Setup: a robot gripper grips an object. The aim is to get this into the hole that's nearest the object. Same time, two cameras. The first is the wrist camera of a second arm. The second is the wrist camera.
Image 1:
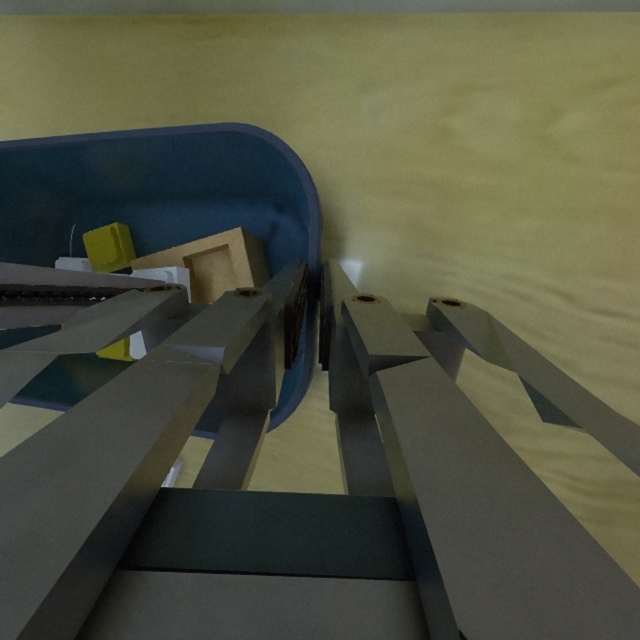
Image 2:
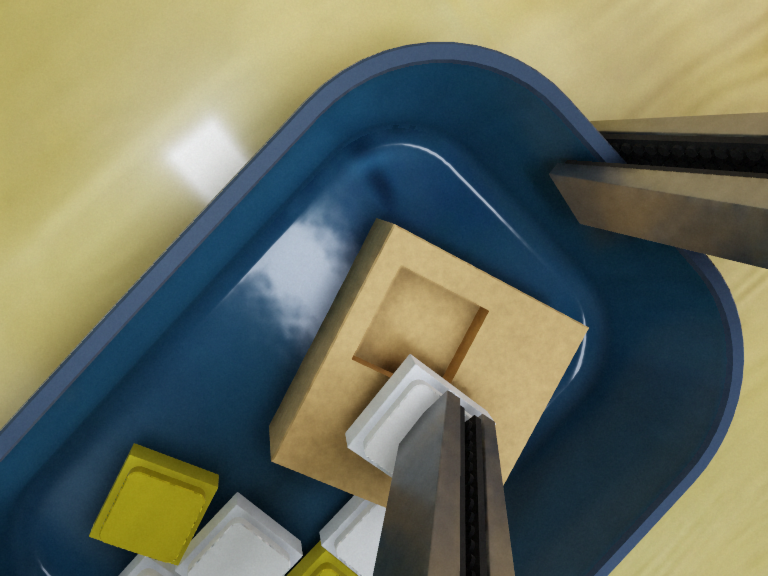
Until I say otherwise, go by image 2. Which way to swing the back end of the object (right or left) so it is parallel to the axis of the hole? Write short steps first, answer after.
Leading end at (416, 421)
10 mm back along its center line: (422, 436)
If it were straight, that would be at (425, 434)
The difference has a component of 2.3 px left
At about 3.37 px/mm, that's 2.3 / 3.37 = 0.7 mm
Its back end leans asin(0.7 / 10) = 4° that way, so its leading end points right
Answer: right
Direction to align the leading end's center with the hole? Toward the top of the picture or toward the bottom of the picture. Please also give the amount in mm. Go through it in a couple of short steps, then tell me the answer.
Leading end at (416, 421), hole at (421, 334)
Gap along the axis ≈ 10.4 mm
Pushed straight in, it lands at (408, 410)
Its miss has a component of 74.7 px toward the bottom of the picture
Scale that way ≈ 3.05 px/mm
Offset = 74.7 / 3.05 = 24.5 mm
Answer: up, 24.5 mm
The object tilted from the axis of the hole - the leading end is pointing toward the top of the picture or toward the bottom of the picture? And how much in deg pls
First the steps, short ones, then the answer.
Leading end at (416, 421)
10 mm back along its center line: (422, 436)
If it were straight, that would be at (425, 434)
The difference has a component of 1.6 px toward the bottom of the picture
At about 3.29 px/mm, that's 1.6 / 3.29 = 0.5 mm
Its back end leans asin(0.5 / 10) = 3° that way, so its leading end points toward the top of the picture
Answer: up, 3 deg
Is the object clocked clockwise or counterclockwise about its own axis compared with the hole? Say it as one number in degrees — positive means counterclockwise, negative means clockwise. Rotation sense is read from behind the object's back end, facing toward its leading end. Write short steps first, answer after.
Across its leading end, its midline runs from (384, 460) to (449, 382)
Matched to the hole, that would run from (392, 464) to (441, 378)
So it's rolled about 10° clockwise
Answer: -10
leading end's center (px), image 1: (169, 296)
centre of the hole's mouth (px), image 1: (210, 276)
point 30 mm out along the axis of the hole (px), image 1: (175, 269)
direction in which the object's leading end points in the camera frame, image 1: [0.27, -0.04, 0.96]
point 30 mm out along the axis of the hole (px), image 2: (449, 360)
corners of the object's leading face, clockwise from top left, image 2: (409, 353), (487, 411), (423, 487), (344, 433)
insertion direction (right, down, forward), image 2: [-0.19, -0.16, 0.97]
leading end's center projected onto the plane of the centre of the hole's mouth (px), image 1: (181, 296)
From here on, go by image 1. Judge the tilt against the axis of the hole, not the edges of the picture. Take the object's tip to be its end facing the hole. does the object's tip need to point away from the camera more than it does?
yes
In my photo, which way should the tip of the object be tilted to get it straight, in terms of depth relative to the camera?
Away from the camera
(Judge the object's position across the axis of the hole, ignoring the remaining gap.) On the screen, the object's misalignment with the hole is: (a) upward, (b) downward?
(b) downward
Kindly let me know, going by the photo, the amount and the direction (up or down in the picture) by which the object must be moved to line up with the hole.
Up, 14.9 mm
